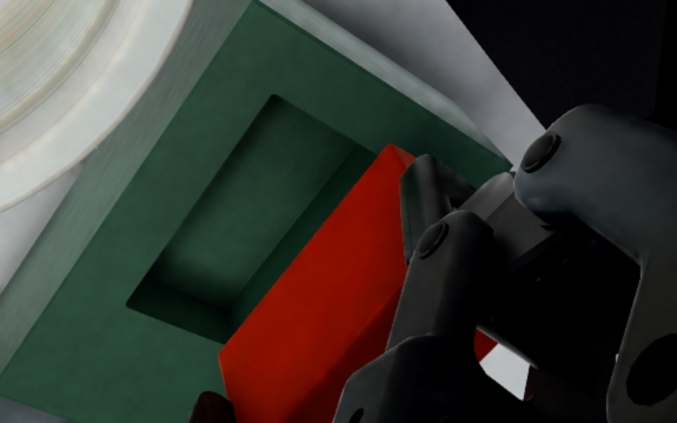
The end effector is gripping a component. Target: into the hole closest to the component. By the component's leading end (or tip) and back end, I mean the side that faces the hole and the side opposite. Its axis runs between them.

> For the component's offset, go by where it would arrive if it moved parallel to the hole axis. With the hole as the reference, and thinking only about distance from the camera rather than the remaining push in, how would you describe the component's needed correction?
Further from the camera

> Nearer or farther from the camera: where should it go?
farther

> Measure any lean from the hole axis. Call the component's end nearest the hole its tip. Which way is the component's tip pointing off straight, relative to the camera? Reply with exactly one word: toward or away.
toward

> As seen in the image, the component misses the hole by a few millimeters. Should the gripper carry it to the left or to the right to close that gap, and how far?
To the left, 15.8 mm
